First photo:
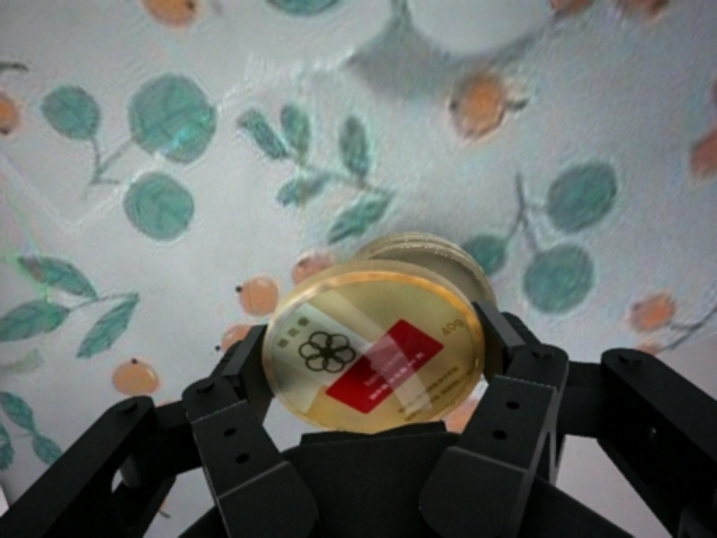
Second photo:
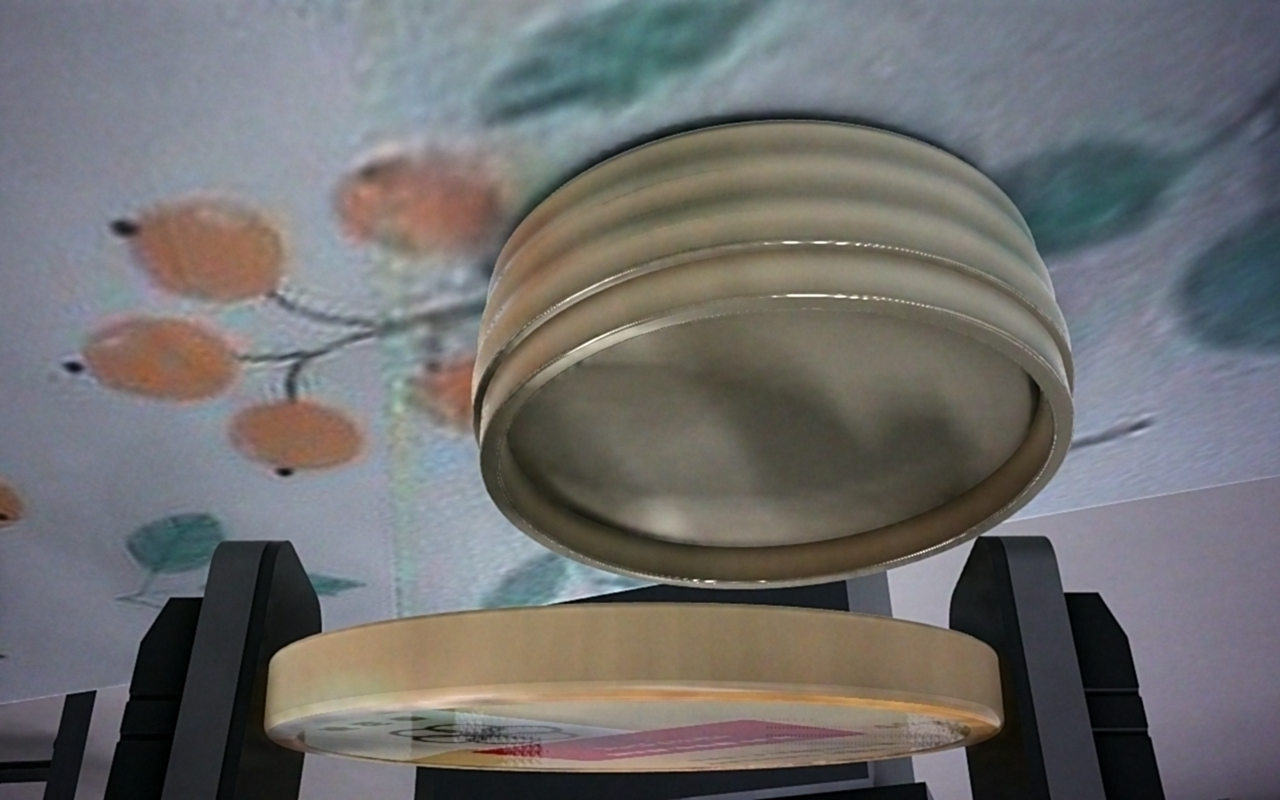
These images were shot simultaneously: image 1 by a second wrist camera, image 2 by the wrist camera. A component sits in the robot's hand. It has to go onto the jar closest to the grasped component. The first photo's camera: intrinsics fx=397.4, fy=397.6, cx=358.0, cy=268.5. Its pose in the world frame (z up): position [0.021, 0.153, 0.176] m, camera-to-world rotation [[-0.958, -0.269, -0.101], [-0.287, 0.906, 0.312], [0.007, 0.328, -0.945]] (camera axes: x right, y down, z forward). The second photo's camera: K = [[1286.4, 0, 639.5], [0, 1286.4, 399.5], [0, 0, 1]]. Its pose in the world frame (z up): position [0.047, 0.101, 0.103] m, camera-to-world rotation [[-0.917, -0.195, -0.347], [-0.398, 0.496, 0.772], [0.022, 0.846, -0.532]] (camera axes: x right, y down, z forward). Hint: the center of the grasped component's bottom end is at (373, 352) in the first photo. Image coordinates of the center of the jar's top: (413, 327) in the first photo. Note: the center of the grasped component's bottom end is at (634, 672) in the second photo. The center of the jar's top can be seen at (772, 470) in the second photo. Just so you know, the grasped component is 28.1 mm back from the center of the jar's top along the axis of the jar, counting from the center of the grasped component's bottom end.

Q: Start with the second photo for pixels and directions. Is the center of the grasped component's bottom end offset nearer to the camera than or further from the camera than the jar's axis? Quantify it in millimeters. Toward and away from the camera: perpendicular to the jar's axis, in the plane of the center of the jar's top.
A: 8.5 mm nearer

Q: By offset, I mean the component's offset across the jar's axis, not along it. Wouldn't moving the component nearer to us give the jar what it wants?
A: No

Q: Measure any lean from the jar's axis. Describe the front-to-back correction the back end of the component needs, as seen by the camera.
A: Leaning toward the camera

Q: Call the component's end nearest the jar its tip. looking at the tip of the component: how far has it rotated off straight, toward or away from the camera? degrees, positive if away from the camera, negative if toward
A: -12°

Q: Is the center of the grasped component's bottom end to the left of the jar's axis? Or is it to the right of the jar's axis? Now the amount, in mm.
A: 17.0 mm left

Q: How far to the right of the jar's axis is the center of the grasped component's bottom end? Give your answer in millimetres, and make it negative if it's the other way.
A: -17.0

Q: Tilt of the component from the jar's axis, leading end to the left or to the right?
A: Right
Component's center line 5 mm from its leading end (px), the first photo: (374, 362)
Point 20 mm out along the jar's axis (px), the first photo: (421, 352)
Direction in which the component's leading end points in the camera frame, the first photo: [-0.02, -0.51, 0.86]
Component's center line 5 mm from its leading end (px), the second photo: (634, 720)
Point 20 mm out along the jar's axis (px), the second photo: (786, 624)
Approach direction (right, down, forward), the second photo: [-0.02, -0.85, 0.53]
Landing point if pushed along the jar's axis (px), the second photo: (629, 443)
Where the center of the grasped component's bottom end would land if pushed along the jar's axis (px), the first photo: (370, 316)

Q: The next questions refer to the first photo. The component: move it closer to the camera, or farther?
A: Farther

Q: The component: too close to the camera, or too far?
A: Too close

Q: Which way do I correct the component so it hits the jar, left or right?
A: right
